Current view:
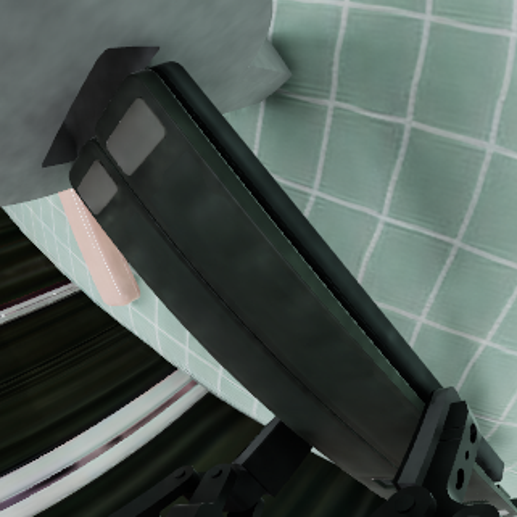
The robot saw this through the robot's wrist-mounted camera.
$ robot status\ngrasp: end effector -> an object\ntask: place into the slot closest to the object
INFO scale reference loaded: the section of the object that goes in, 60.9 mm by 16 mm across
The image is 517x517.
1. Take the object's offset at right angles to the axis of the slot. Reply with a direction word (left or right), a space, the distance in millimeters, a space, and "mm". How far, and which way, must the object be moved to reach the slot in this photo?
left 4.6 mm

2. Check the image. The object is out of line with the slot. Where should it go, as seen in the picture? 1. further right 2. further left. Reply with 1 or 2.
2

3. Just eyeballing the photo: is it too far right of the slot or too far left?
It's too far right.

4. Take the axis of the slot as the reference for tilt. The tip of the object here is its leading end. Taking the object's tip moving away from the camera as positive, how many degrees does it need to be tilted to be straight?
6°

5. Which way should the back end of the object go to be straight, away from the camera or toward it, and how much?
Toward the camera, 6 degrees.

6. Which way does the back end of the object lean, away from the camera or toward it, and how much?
Away from the camera, 6 degrees.

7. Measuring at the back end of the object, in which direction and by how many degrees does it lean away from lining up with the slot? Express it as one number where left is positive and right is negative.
-10°
